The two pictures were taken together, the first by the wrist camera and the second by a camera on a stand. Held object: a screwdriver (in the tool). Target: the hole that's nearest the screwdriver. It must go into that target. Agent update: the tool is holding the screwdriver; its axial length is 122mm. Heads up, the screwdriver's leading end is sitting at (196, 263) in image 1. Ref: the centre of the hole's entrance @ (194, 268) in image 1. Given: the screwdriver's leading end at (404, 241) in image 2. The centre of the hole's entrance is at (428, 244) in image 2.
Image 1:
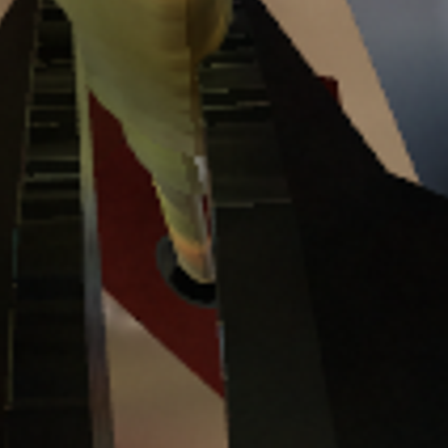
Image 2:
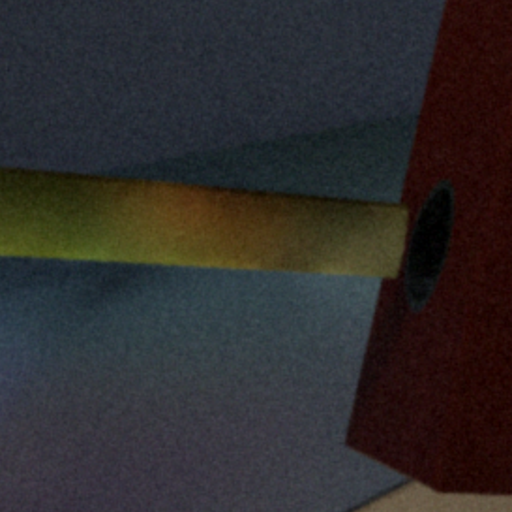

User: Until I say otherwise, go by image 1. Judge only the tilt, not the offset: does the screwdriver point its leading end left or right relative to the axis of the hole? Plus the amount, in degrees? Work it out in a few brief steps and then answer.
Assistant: Leading end at (196, 263)
50 mm back along its center line: (174, 153)
If it were straight, that would be at (186, 206)
The difference has a component of 12.1 px left
At about 11.02 px/mm, that's 12.1 / 11.02 = 1.1 mm
Its back end leans asin(1.1 / 50) = 1° that way, so its leading end points right
Answer: Right, 1°
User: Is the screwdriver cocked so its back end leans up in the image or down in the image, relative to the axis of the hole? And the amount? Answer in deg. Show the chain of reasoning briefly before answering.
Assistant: Leading end at (196, 263)
50 mm back along its center line: (174, 153)
If it were straight, that would be at (186, 206)
The difference has a component of 53.3 px up in the image
At about 10.81 px/mm, that's 53.3 / 10.81 = 4.9 mm
Its back end leans asin(4.9 / 50) = 6° that way, so its leading end points down in the image
Answer: Up, 6°
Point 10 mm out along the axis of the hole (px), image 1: (192, 260)
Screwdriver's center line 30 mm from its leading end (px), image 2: (20, 208)
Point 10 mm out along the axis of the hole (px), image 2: (321, 225)
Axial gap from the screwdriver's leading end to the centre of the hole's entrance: 2.1 mm
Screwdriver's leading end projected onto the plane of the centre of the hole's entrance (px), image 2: (426, 244)
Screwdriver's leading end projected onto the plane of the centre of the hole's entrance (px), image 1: (196, 265)
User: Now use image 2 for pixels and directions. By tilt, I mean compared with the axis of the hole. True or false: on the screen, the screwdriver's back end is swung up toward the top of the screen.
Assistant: False
